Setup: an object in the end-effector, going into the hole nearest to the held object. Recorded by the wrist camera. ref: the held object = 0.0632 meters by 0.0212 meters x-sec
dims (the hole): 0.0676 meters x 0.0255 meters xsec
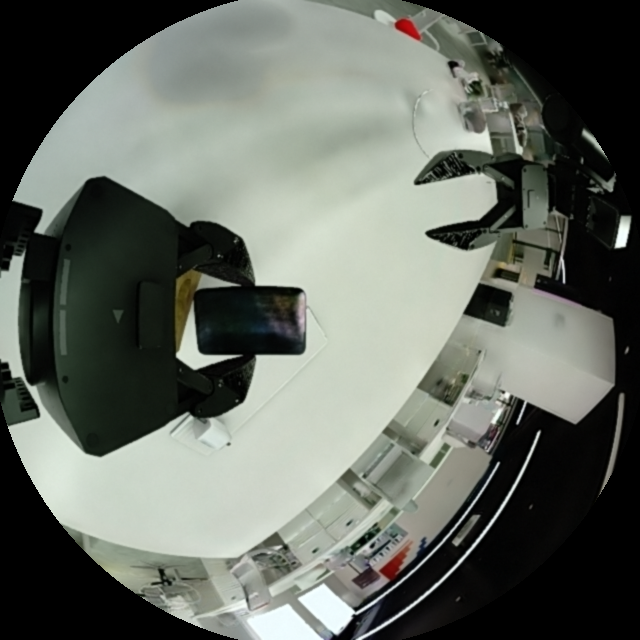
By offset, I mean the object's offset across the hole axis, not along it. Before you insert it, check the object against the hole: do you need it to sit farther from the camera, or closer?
Closer
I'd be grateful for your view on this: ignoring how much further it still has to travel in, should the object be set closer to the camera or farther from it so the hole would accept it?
closer
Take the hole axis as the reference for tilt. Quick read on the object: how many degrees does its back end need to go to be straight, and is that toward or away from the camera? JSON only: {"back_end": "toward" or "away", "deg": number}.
{"back_end": "away", "deg": 11.9}
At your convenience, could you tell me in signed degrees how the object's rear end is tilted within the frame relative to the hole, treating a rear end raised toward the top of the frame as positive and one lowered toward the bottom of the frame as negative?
+18.8°
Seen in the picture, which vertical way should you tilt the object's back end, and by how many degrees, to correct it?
Down, 18.8°
